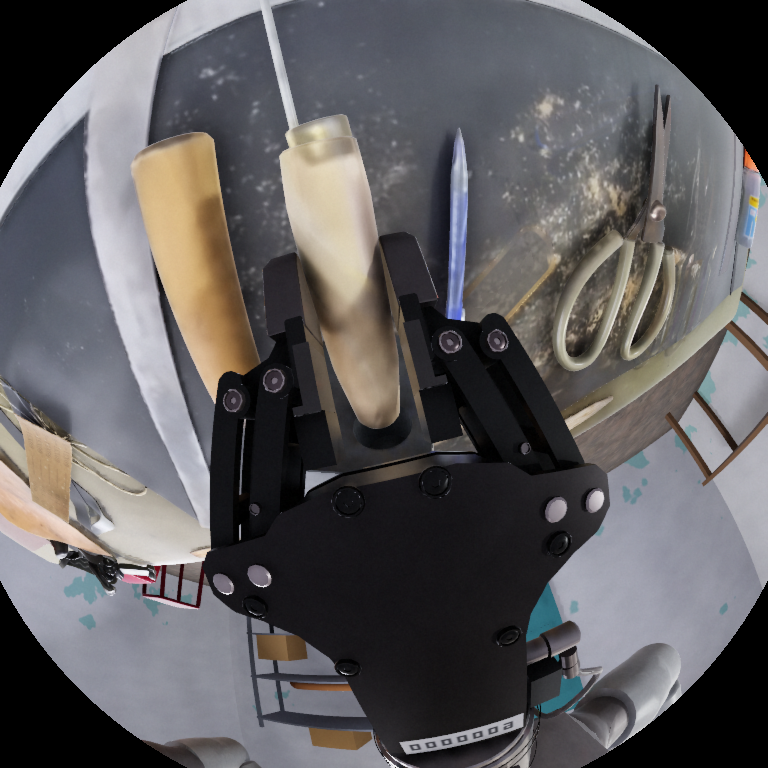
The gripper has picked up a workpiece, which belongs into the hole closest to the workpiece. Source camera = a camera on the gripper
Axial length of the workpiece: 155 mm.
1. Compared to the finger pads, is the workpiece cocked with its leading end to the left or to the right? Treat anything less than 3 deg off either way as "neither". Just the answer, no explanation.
neither
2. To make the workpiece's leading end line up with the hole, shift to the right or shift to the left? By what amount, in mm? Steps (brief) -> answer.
Leading end at (379, 415), hole at (382, 424)
Gap along the axis ≈ 2.8 mm
Pushed straight in, it lands at (380, 420)
Its miss has a component of 0.5 px to the left
Scale that way ≈ 2.68 px/mm
Offset = 0.5 / 2.68 = 0.2 mm
Final answer: Right, 0.2 mm
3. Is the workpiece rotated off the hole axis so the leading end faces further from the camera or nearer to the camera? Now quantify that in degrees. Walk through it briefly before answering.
Leading end at (379, 415)
50 mm back along its center line: (347, 293)
If it were straight, that would be at (349, 294)
The difference has a component of 1.1 px further from the camera
At about 1.64 px/mm, that's 1.1 / 1.64 = 0.7 mm
Its tail end leans asin(0.7 / 50) = 1° that way, so its leading end points nearer to the camera
Final answer: Nearer, 1 deg
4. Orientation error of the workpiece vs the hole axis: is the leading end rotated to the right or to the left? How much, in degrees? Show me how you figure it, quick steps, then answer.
Leading end at (379, 415)
50 mm back along its center line: (347, 293)
If it were straight, that would be at (349, 294)
The difference has a component of 1.3 px to the left
At about 3.85 px/mm, that's 1.3 / 3.85 = 0.3 mm
Its tail end leans asin(0.3 / 50) = 0° that way
Final answer: 0 deg
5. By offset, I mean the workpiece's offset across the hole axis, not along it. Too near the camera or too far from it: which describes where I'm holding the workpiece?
Too far from it.
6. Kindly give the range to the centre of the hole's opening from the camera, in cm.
11.1 cm
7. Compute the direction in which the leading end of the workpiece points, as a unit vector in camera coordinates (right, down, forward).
[0.16, 0.71, 0.69]
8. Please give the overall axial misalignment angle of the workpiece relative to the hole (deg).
1 deg
